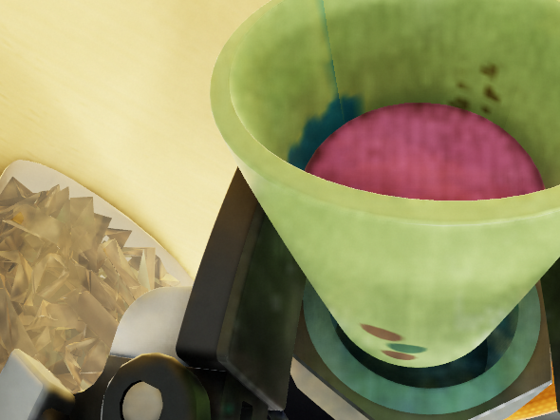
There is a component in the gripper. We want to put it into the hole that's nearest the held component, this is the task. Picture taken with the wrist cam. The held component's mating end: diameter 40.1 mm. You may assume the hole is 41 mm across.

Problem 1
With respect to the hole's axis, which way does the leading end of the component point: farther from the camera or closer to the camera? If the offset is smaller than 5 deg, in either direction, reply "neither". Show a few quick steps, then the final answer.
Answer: Leading end at (417, 283)
50 mm back along its center line: (432, 80)
If it were straight, that would be at (470, 59)
The difference has a component of 25.5 px closer to the camera
At about 4.05 px/mm, that's 25.5 / 4.05 = 6.3 mm
Its tail end leans asin(6.3 / 50) = 7° that way, so its leading end points farther from the camera
=> farther
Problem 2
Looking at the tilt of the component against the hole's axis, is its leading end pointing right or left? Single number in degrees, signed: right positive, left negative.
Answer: 4
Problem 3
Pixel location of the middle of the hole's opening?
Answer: (425, 294)
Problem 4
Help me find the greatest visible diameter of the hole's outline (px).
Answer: 193
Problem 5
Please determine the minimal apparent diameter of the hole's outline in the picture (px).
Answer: 165
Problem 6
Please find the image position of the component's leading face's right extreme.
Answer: (502, 302)
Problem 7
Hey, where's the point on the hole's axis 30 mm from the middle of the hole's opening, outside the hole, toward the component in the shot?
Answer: (453, 196)
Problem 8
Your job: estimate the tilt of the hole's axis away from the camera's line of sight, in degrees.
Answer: 31
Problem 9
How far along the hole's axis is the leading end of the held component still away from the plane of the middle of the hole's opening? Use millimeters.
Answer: 2.7 mm
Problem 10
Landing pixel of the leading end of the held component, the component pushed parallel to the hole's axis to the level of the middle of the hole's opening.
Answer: (415, 289)
